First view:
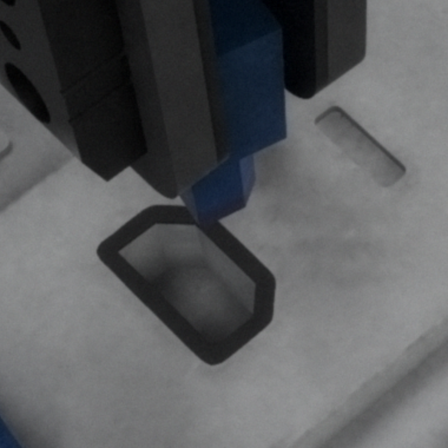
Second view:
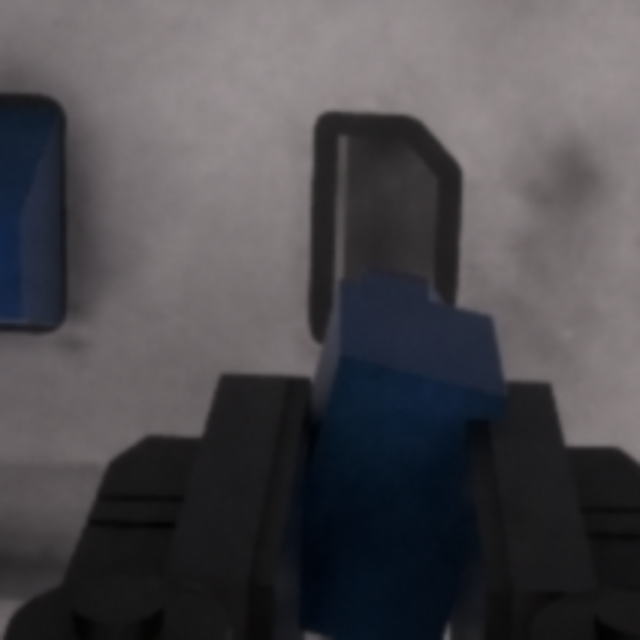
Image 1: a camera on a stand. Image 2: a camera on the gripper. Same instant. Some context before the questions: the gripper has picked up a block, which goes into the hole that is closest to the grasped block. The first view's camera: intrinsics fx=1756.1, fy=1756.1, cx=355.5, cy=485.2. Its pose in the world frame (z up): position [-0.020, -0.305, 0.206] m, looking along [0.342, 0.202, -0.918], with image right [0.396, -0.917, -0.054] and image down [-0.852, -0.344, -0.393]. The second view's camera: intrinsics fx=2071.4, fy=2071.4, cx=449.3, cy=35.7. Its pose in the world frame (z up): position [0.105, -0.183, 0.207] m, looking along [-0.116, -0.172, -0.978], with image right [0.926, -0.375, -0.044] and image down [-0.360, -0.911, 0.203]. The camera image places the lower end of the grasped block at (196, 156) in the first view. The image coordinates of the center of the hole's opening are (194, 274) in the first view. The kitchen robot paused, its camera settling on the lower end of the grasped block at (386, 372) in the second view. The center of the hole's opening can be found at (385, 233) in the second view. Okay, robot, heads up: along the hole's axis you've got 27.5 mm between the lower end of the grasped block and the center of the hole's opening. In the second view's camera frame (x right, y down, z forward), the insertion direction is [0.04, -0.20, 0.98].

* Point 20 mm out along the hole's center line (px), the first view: (170, 187)
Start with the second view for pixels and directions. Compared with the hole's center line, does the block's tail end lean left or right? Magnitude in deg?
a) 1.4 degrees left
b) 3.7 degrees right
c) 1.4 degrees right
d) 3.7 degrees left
b
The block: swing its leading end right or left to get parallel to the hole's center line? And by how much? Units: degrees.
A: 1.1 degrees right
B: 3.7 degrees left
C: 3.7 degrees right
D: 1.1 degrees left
C
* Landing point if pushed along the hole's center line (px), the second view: (407, 269)
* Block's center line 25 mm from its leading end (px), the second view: (384, 495)
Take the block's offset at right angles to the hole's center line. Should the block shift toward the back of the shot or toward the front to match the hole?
Toward the front
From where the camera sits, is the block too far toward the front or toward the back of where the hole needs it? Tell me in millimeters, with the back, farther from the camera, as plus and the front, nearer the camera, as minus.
+3.1 mm
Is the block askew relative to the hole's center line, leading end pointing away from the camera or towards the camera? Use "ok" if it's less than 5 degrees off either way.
ok
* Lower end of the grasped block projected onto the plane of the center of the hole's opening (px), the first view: (226, 281)
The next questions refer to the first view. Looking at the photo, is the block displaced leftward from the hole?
No
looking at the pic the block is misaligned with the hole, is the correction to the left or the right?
to the left
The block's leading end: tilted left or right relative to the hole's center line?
Left
